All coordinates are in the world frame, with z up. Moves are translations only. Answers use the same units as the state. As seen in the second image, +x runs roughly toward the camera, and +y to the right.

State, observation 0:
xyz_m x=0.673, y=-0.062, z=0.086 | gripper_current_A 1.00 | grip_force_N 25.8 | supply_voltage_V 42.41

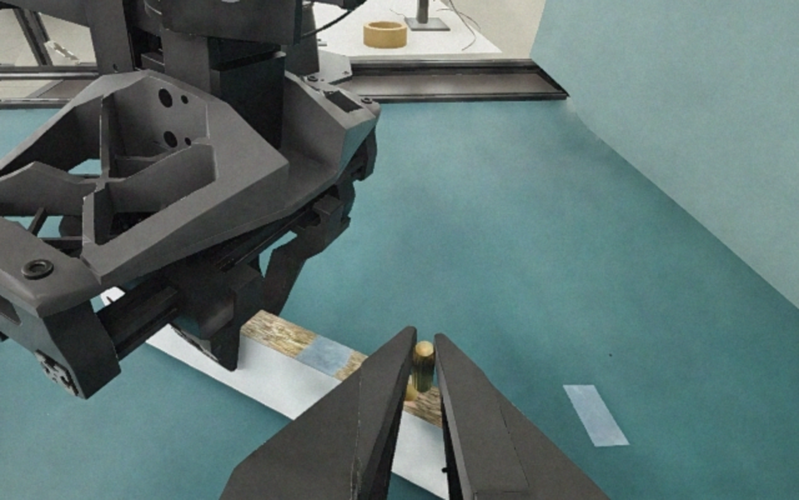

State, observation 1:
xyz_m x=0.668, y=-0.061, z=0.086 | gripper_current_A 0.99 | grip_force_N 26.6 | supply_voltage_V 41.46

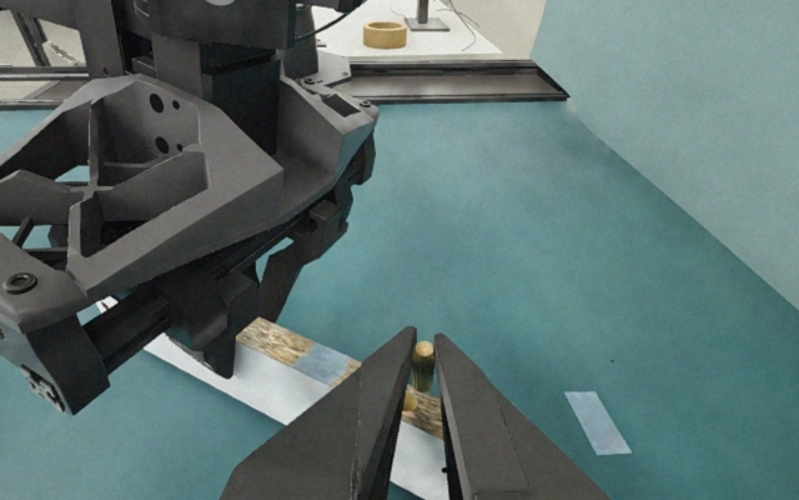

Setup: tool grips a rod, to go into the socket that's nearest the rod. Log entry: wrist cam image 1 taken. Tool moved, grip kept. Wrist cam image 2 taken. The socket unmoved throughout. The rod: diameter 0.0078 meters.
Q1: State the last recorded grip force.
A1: 26.6 N
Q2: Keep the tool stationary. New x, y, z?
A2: x=0.668, y=-0.061, z=0.086
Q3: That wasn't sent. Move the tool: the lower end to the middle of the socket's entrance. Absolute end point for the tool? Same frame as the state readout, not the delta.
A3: x=0.669, y=-0.067, z=0.077
